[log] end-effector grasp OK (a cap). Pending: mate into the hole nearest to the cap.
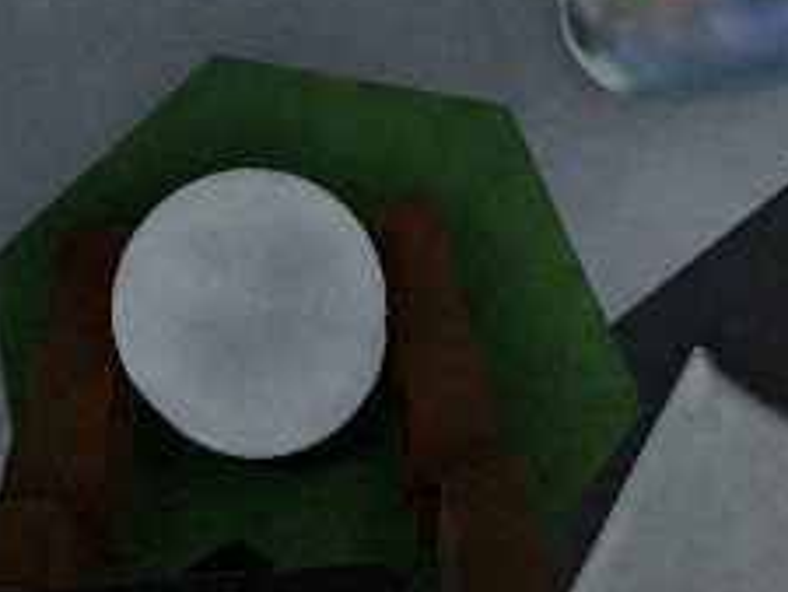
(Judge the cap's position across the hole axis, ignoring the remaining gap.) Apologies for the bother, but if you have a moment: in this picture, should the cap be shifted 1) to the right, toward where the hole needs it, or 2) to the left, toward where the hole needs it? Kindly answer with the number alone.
1
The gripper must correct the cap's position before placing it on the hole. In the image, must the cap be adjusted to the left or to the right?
To the right
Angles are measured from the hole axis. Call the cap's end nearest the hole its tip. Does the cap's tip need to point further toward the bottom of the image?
Yes
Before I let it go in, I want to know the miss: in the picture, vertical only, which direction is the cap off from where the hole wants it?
Down
